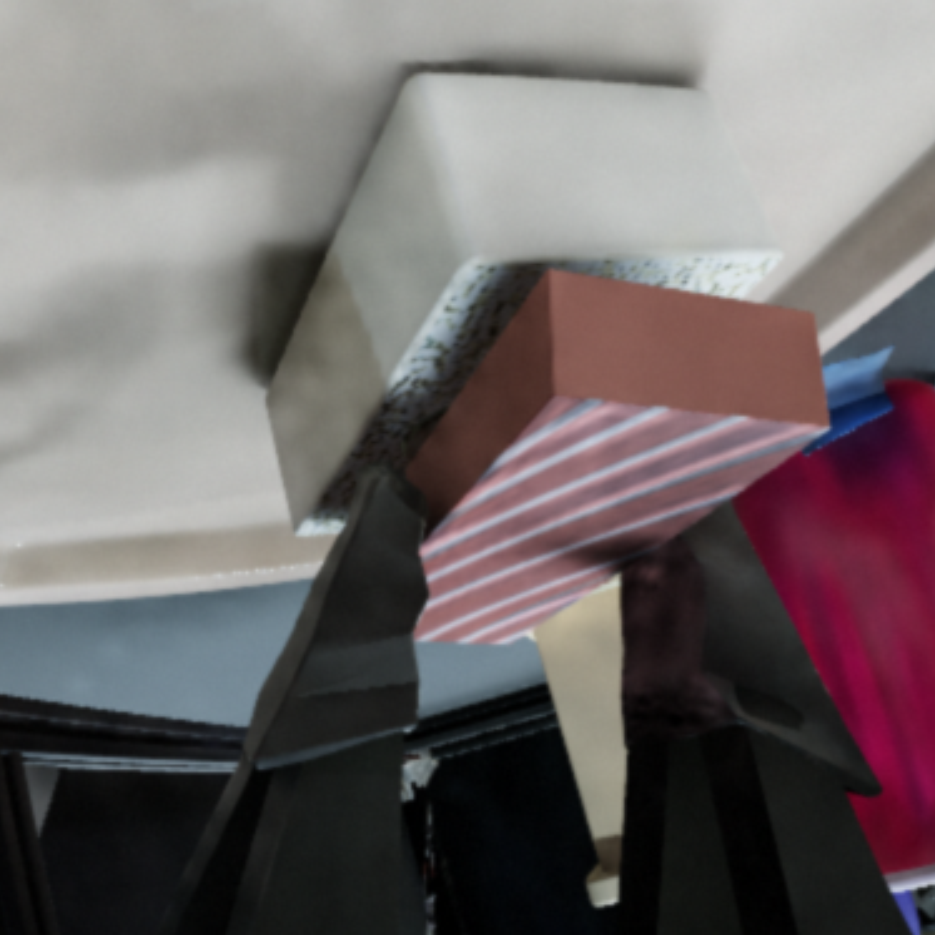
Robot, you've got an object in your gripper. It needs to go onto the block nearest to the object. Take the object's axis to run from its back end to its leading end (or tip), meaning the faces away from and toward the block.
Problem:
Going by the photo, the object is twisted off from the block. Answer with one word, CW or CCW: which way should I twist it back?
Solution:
CW
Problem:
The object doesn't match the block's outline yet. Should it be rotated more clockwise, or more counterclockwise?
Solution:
It should be rotated more clockwise.
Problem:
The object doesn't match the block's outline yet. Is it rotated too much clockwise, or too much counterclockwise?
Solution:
It's rotated too much counterclockwise.
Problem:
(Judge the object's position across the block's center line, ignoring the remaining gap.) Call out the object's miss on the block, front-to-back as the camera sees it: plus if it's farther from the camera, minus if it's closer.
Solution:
-7.7 mm
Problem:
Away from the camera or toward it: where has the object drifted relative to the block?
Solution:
Toward it
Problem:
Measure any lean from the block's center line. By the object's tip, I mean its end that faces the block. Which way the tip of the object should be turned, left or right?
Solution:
It should be turned to the left.
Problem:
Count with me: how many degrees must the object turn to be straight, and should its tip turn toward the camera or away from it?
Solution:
5 degrees, toward the camera.
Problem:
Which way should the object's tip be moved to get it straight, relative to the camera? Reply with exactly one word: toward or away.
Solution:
toward
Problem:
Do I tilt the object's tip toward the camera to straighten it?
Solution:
Yes.
